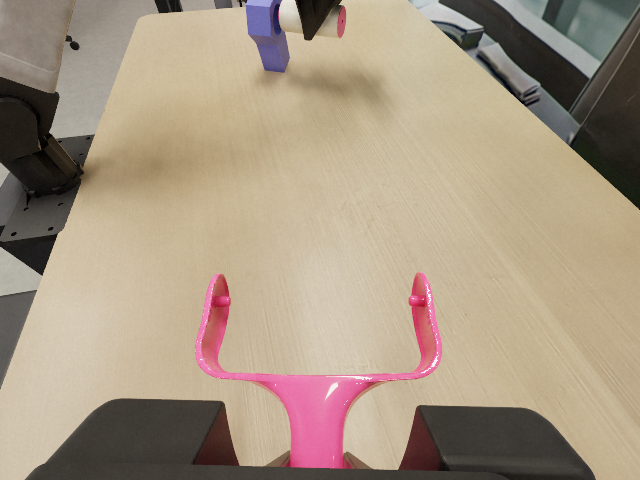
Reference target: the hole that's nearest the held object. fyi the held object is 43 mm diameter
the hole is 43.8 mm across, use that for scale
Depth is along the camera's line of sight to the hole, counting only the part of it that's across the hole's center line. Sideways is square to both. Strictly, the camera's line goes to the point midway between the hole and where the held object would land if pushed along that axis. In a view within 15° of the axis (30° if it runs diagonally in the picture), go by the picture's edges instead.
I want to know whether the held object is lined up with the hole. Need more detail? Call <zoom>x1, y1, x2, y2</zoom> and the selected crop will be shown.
<zoom>240, 0, 340, 100</zoom>
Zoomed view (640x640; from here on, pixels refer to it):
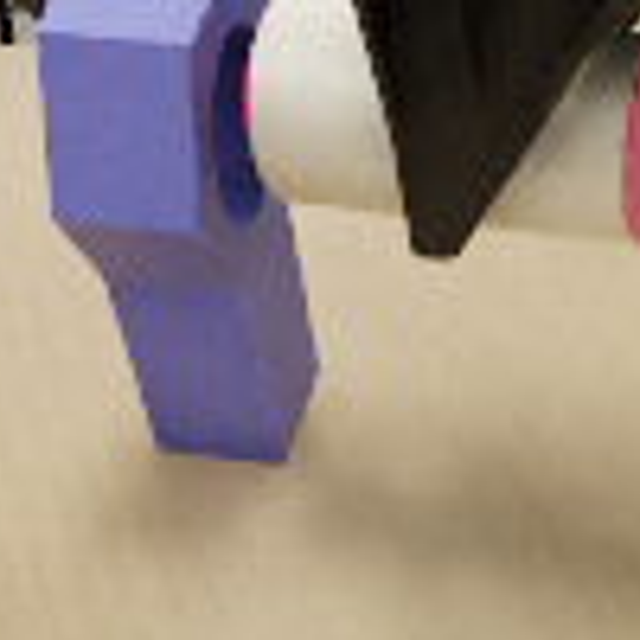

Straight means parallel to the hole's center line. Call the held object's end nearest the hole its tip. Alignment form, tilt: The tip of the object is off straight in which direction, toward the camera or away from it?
The tip is off straight by 6° away from the camera.

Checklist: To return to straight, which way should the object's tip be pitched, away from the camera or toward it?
The tip should be pitched 6° toward the camera.

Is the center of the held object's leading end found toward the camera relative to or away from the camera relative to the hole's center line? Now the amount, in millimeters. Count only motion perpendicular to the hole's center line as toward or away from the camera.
Hard to tell from this view: somewhere between 14.0 mm toward and 6.0 mm away. I'd look again from closer, or from another side.

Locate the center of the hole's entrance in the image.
(243, 128)

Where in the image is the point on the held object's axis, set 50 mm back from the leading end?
(462, 121)

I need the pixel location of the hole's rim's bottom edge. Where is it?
(242, 229)

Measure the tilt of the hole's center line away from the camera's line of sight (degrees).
69°

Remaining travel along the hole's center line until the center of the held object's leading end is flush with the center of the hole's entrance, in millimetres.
11.0 mm

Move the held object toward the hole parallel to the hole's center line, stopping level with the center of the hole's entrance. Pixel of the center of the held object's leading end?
(241, 96)
